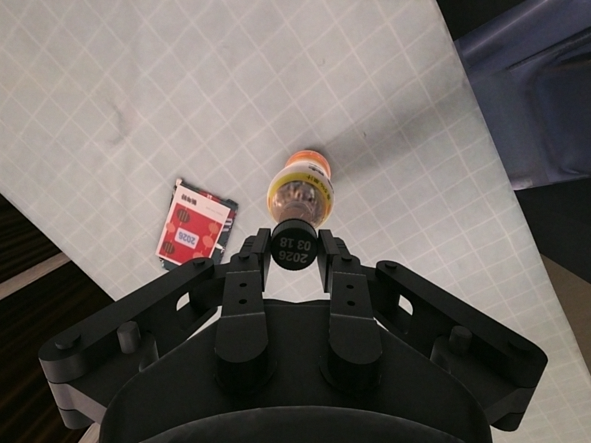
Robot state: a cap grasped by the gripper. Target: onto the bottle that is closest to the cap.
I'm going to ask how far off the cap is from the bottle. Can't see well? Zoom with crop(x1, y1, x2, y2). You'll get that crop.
crop(250, 170, 350, 270)
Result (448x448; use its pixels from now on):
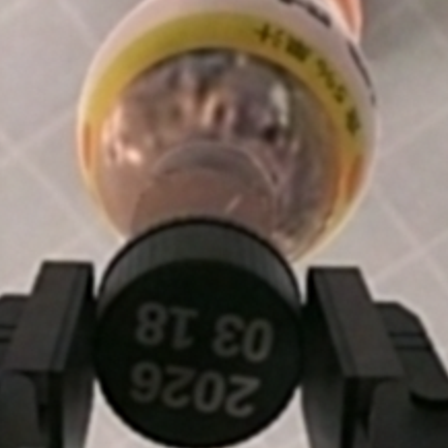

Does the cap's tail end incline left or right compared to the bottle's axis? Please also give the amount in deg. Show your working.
Leading end at (198, 312)
10 mm back along its center line: (199, 340)
If it were straight, that would be at (192, 343)
The difference has a component of 6.1 px right
At about 7.21 px/mm, that's 6.1 / 7.21 = 0.8 mm
Its tail end leans asin(0.8 / 10) = 5° that way, so its leading end points left
Answer: right, 5°

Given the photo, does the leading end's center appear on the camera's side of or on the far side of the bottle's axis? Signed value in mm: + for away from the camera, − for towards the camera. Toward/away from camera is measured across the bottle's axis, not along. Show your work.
Leading end at (198, 312), bottle at (200, 238)
Gap along the axis ≈ 33.6 mm
Pushed straight on, it lands at (217, 227)
Its miss has a component of 14.4 px towards the camera
Scale that way ≈ 5.29 px/mm
Offset = 14.4 / 5.29 = 2.7 mm
Answer: -2.7

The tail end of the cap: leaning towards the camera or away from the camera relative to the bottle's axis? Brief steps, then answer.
Leading end at (198, 312)
10 mm back along its center line: (199, 340)
If it were straight, that would be at (192, 343)
The difference has a component of 4.5 px towards the camera
At about 6.39 px/mm, that's 4.5 / 6.39 = 0.7 mm
Its tail end leans asin(0.7 / 10) = 4° that way, so its leading end points away from the camera
Answer: towards

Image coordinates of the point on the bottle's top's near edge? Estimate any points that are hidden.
(215, 172)

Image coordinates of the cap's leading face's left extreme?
(96, 291)

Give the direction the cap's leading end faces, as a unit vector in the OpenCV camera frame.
[-0.01, -0.33, 0.94]
